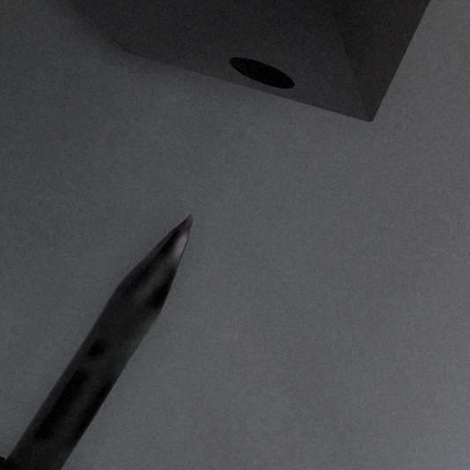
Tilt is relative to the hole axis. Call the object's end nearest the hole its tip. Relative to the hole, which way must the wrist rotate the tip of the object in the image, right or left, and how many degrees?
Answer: Left, 9 degrees
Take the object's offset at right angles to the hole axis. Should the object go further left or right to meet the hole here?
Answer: right
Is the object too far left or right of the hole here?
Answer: left
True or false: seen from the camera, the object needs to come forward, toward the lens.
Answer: True
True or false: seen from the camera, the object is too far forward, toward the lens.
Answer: False
